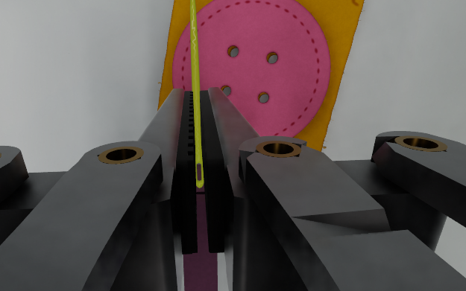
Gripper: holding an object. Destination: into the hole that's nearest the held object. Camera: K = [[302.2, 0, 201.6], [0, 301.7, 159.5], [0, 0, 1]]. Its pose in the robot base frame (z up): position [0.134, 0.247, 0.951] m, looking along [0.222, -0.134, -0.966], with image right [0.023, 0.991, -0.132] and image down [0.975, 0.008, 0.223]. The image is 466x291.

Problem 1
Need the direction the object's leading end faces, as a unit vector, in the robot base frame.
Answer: [0.96, -0.03, -0.27]
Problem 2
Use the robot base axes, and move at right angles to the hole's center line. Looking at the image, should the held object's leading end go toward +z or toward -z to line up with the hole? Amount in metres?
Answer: 0.001 m +z
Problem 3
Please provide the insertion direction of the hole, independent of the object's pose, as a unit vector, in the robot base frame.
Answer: [1.00, 0.00, 0.00]
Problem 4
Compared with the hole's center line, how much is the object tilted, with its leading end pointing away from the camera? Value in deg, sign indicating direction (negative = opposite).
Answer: 16
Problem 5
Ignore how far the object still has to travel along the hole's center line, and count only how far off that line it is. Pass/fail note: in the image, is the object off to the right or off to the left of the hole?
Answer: Off to the left
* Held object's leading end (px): (199, 187)
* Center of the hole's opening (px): (201, 193)
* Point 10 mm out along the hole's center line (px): (200, 169)
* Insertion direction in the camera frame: [0.02, 0.97, 0.22]
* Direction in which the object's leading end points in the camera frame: [0.03, 0.88, 0.48]
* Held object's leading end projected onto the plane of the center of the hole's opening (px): (199, 192)
